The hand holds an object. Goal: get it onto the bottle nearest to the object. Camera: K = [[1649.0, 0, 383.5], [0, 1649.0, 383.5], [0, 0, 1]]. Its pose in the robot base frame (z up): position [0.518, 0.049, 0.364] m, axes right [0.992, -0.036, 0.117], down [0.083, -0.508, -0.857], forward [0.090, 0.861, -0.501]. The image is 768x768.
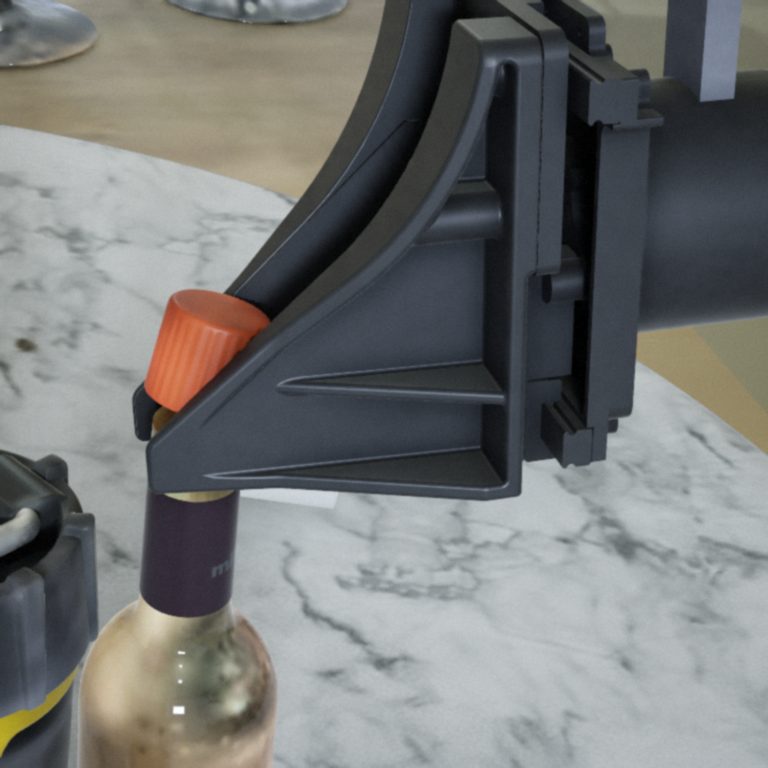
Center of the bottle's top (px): (198, 422)
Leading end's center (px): (195, 398)
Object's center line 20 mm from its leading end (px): (219, 316)
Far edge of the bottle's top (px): (200, 398)
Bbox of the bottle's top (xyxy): [152, 398, 244, 447]
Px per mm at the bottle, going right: 4.5
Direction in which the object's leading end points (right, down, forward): [-0.29, 0.90, 0.34]
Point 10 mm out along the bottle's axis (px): (201, 384)
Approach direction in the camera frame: [-0.12, 0.86, 0.50]
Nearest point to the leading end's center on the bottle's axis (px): (199, 403)
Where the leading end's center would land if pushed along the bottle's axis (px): (194, 417)
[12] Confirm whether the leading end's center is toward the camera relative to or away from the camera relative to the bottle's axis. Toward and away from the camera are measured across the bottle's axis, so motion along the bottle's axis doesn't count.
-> Away
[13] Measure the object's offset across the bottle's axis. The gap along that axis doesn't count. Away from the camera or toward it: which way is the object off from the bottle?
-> away
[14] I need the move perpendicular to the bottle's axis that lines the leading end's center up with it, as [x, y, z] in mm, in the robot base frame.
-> [1.0, -2.0, 0.0]
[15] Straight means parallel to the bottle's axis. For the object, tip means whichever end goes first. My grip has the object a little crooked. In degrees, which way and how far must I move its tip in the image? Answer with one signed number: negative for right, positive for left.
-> -11°
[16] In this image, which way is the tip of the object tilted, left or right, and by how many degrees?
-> Left, 11 degrees
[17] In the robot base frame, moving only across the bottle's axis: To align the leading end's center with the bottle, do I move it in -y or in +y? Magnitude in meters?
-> -y, 0.002 m
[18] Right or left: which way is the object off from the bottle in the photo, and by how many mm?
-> Left, 1 mm
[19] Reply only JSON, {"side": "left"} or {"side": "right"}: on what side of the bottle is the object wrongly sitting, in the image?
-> {"side": "left"}
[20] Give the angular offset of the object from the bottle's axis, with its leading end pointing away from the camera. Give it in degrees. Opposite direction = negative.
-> -9
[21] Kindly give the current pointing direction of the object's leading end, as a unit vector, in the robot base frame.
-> [-0.19, -0.16, -0.97]
